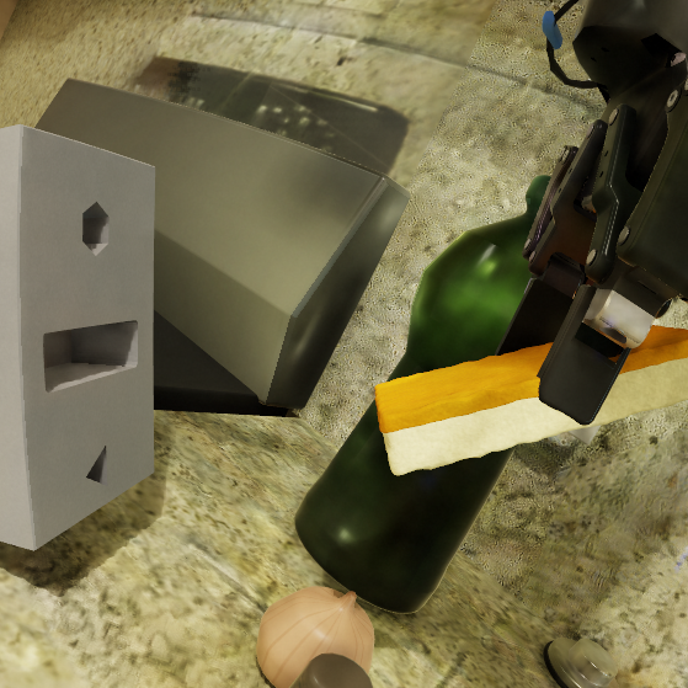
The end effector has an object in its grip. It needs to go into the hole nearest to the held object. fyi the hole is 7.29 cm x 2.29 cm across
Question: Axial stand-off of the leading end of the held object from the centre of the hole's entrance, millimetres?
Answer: 119 mm
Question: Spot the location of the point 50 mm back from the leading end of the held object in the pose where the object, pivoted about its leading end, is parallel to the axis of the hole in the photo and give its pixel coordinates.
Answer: (519, 438)
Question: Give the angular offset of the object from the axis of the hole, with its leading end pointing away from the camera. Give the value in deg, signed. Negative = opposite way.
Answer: -4
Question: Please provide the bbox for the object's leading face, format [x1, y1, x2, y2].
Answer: [373, 385, 388, 473]
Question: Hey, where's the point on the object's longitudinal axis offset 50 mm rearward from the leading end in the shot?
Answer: (515, 391)
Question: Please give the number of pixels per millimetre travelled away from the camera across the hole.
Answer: 1.3
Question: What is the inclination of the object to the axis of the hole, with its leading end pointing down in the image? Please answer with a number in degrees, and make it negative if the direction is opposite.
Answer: +19
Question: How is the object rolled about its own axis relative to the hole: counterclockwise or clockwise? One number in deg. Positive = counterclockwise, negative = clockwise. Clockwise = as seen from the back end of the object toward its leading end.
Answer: -1
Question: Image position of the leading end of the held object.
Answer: (380, 423)
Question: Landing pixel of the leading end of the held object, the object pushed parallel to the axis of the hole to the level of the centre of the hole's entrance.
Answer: (90, 394)
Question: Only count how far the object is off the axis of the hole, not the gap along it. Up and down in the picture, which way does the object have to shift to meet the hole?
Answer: Up
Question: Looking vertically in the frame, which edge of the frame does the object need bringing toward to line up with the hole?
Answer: The top edge
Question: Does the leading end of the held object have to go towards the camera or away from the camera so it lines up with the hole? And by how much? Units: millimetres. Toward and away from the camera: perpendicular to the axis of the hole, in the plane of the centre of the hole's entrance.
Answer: away, 2 mm
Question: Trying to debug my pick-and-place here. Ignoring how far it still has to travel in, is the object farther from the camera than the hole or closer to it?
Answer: Closer
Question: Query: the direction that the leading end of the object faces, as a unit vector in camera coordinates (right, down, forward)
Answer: [-0.93, 0.23, 0.27]
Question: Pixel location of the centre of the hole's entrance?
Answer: (96, 352)
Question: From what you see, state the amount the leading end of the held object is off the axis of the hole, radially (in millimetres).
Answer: 18 mm
